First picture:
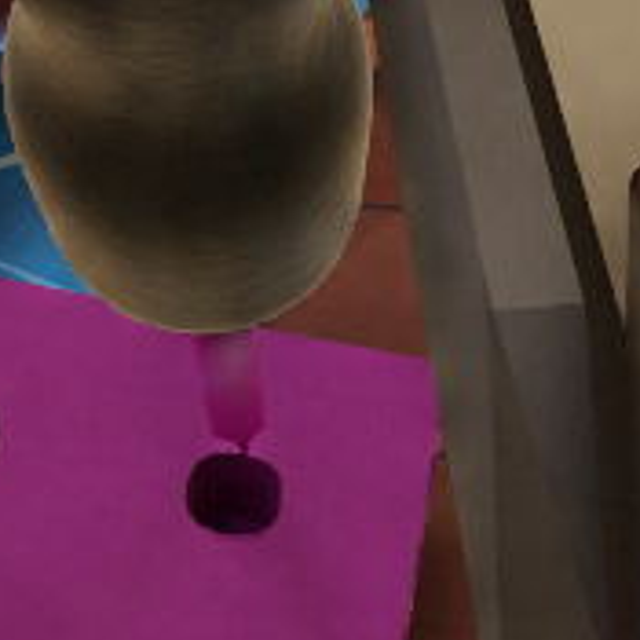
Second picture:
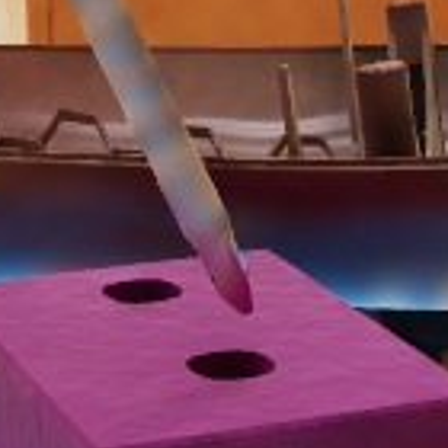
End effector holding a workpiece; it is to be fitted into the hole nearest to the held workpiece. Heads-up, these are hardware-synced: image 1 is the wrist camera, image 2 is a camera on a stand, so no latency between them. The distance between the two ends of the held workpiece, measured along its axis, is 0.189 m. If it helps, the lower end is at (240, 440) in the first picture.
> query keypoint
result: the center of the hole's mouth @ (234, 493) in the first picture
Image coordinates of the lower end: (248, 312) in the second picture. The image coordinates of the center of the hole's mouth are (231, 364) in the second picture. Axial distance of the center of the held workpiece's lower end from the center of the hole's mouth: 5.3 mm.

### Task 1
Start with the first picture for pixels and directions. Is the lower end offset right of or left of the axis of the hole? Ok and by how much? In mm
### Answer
Right, 0.3 mm
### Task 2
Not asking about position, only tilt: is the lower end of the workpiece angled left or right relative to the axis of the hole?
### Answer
Right
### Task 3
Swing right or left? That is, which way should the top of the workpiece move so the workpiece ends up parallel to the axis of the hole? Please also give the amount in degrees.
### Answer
Right, 2.3°
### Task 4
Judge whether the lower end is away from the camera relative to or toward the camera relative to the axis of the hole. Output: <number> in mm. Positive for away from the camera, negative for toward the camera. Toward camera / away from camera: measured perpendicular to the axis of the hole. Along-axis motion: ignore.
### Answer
1.9
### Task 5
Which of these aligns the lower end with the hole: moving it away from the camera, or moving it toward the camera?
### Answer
Toward
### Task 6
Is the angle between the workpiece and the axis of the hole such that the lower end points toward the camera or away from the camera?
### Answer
Away
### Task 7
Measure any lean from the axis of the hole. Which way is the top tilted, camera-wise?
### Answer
Toward the camera.
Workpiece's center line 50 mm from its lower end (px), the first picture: (219, 295)
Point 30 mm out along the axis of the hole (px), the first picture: (247, 276)
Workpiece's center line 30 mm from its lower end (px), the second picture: (125, 59)
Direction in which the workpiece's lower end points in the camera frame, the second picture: [0.41, 0.82, 0.39]
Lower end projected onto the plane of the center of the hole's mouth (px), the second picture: (248, 362)
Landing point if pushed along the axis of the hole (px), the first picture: (238, 475)
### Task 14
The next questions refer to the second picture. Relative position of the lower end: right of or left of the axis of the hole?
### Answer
Right
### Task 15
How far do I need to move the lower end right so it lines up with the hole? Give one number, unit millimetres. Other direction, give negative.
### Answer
-1.8
